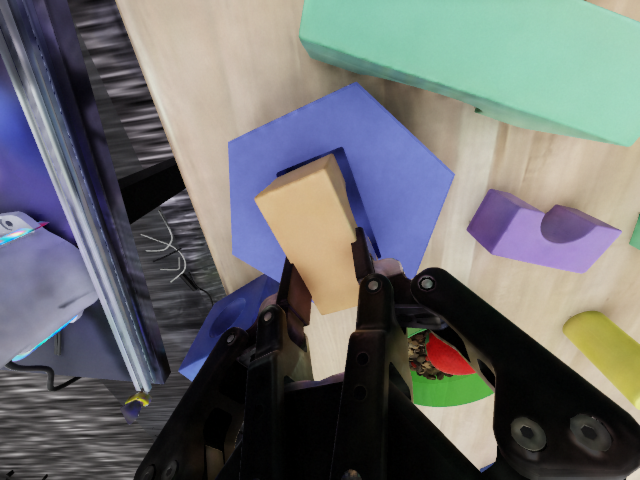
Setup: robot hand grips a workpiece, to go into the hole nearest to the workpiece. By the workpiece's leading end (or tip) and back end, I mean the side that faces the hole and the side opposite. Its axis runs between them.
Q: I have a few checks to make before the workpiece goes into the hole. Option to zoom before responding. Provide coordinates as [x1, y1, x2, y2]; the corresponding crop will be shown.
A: [210, 120, 440, 350]
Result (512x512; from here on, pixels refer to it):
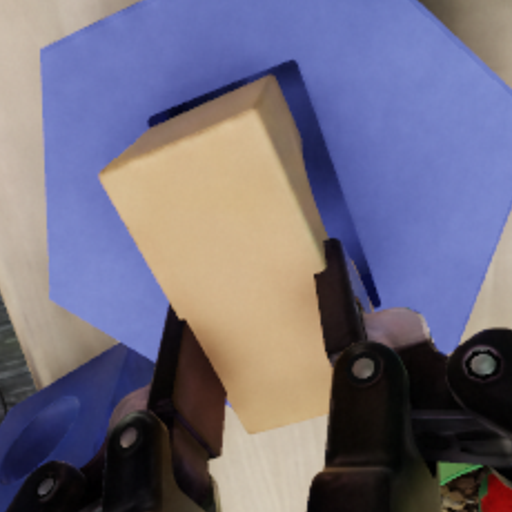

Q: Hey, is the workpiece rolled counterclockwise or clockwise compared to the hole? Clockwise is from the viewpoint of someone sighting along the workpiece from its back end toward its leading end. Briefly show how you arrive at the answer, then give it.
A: Across its leading end, its midline runs from (209, 248) to (329, 202)
Matched to the hole, that would run from (207, 245) to (331, 205)
So it's rolled about 3° counterclockwise
=> counterclockwise

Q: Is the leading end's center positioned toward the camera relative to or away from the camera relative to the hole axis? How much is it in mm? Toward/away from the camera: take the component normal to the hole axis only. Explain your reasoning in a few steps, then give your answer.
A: Leading end at (267, 226), hole at (273, 219)
Gap along the axis ≈ 6.1 mm
Pushed straight in, it lands at (267, 217)
Its miss has a component of 2.7 px toward the camera
Scale that way ≈ 3.09 px/mm
Offset = 2.7 / 3.09 = 0.9 mm
=> 0.9 mm toward

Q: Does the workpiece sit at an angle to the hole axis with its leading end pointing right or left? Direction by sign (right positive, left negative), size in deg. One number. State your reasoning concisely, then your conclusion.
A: Leading end at (267, 226)
30 mm back along its center line: (254, 274)
If it were straight, that would be at (267, 279)
The difference has a component of 13.5 px left
At about 4.15 px/mm, that's 13.5 / 4.15 = 3.3 mm
Its back end leans asin(3.3 / 30) = 6° that way, so its leading end points right
=> 6

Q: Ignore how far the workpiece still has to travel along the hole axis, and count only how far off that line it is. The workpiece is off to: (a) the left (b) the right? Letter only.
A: a

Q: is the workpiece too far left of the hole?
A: yes

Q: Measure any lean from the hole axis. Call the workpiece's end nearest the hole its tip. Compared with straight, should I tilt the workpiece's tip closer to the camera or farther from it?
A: Closer to the camera.

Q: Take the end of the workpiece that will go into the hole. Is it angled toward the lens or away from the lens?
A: Away from the lens

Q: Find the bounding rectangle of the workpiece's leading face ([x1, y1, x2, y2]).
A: [146, 70, 377, 349]

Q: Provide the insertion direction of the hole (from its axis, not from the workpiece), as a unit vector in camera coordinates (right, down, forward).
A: [0.03, -0.49, 0.87]
